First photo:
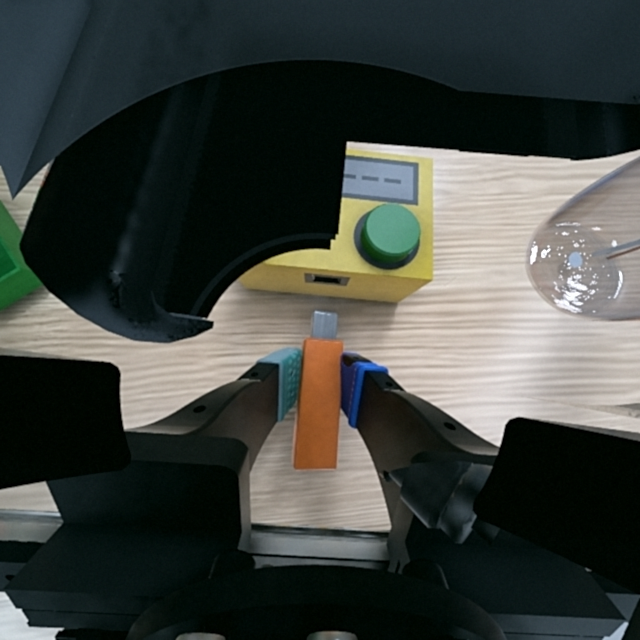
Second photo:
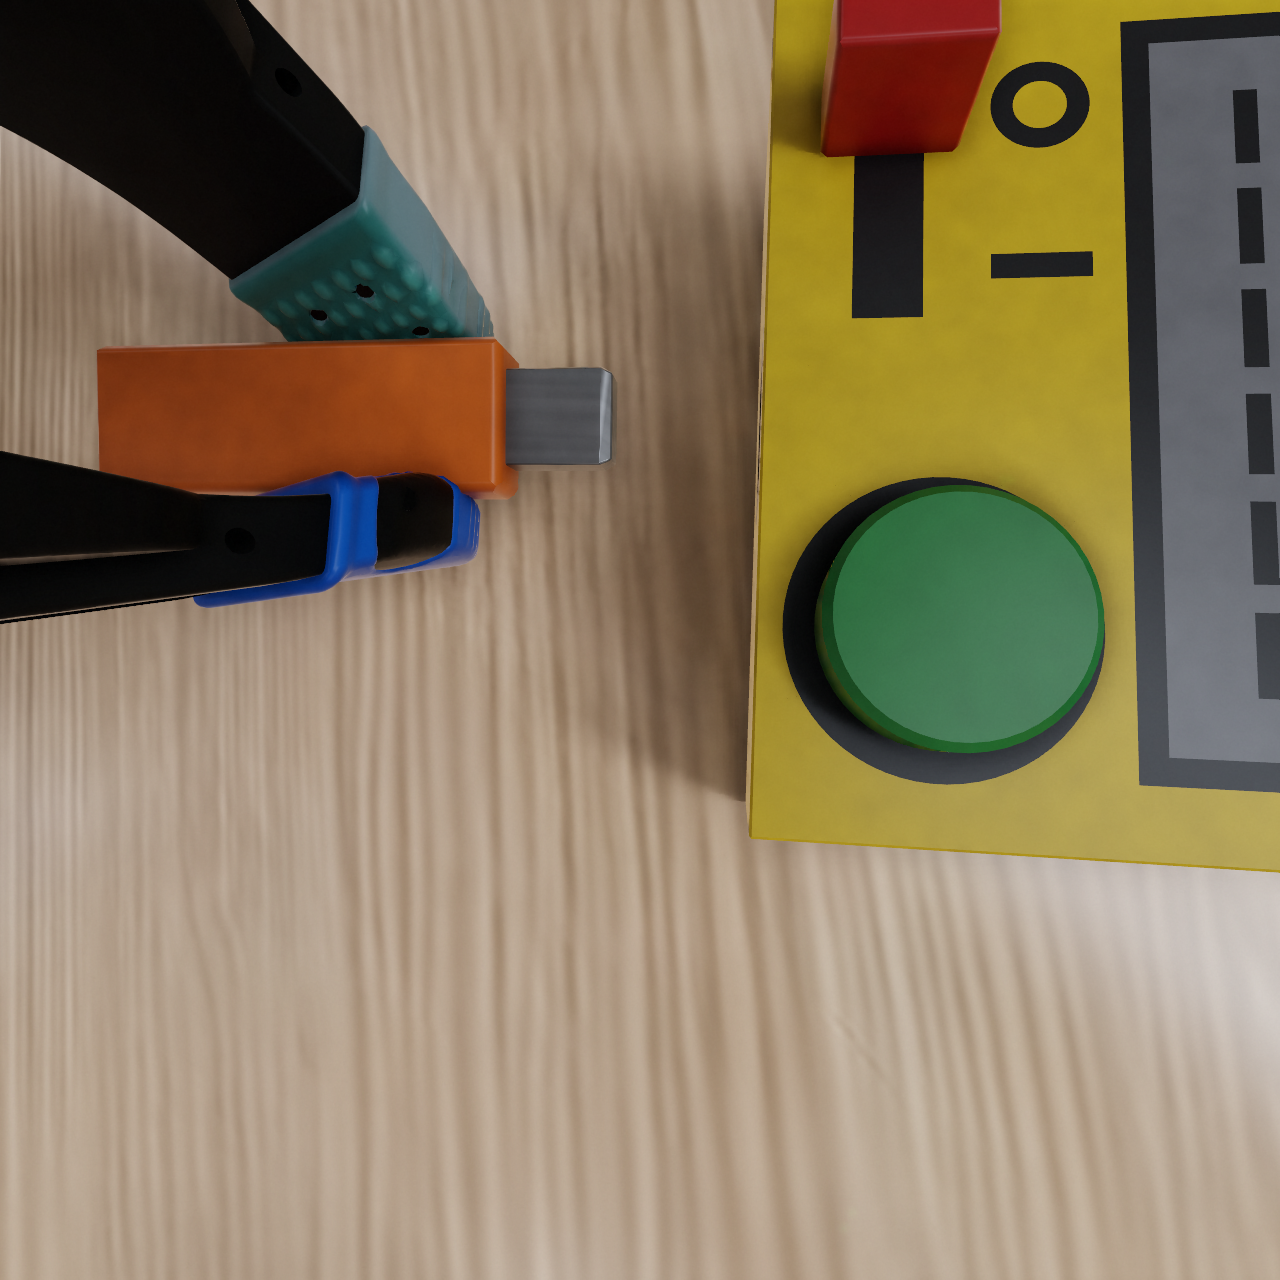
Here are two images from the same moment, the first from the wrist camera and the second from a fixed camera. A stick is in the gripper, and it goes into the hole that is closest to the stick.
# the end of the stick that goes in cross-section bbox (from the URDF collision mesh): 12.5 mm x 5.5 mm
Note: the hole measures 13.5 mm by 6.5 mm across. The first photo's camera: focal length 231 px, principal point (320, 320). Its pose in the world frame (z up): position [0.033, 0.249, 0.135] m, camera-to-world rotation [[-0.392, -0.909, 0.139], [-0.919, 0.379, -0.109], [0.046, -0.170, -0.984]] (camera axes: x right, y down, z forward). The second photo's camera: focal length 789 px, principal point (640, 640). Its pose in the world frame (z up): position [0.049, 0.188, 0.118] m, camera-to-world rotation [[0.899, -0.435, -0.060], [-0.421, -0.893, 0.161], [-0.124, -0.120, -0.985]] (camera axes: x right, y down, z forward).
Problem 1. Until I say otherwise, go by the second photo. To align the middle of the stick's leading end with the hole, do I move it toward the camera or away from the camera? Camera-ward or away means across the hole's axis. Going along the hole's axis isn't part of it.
Away

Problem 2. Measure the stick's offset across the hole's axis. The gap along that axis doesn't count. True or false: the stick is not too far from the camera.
True

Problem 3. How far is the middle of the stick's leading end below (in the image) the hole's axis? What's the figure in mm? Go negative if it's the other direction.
-1.4

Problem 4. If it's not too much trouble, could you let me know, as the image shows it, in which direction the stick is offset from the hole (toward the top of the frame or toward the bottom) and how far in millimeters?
Toward the top of the frame, 1.4 mm

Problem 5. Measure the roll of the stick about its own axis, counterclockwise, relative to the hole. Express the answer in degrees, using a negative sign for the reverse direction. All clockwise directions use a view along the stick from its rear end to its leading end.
-10

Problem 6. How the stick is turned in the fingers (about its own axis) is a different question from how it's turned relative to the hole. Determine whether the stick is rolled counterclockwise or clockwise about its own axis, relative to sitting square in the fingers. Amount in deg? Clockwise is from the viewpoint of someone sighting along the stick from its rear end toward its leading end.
Clockwise, 11 deg

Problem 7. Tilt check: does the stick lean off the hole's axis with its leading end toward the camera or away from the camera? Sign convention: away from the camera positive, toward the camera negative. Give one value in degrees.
0

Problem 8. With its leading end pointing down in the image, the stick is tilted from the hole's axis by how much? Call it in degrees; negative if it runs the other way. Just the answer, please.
0

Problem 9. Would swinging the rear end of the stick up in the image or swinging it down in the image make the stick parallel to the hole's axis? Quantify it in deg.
0 deg
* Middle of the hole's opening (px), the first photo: (326, 279)
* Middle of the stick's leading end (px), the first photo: (324, 312)
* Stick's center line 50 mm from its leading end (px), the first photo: (317, 415)
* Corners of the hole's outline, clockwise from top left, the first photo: (313, 276), (340, 278), (338, 283), (312, 281)
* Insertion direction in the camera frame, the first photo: [0.08, -0.98, 0.17]
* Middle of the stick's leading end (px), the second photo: (614, 419)
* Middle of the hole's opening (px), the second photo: (759, 430)
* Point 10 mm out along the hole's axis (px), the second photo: (685, 430)
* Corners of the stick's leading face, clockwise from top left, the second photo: (612, 365), (618, 377), (617, 471), (610, 464)
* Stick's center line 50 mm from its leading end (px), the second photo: (261, 423)
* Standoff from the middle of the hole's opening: 19.0 mm
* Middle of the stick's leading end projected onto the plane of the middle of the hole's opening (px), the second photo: (760, 419)
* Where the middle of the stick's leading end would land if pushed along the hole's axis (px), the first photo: (327, 277)
